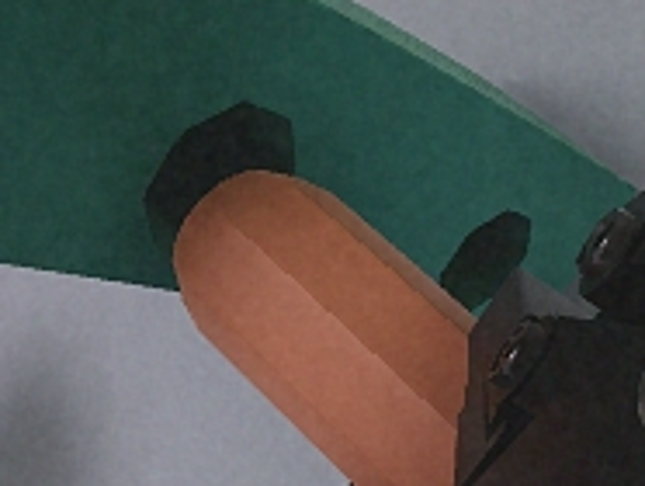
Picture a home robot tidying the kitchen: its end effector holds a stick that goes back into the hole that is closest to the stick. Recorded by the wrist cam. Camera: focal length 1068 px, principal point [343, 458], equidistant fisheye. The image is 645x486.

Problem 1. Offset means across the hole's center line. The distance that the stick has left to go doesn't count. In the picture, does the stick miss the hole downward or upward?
It misses downward in the picture.

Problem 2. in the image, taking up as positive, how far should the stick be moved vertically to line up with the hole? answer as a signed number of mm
+3.2 mm

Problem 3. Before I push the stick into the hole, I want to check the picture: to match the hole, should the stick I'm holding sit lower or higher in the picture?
higher

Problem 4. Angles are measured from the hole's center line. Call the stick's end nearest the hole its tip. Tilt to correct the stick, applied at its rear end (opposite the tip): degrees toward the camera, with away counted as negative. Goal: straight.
11°

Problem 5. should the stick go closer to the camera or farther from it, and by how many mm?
farther from the camera, 3.7 mm

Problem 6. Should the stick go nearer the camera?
No

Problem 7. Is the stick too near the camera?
Yes
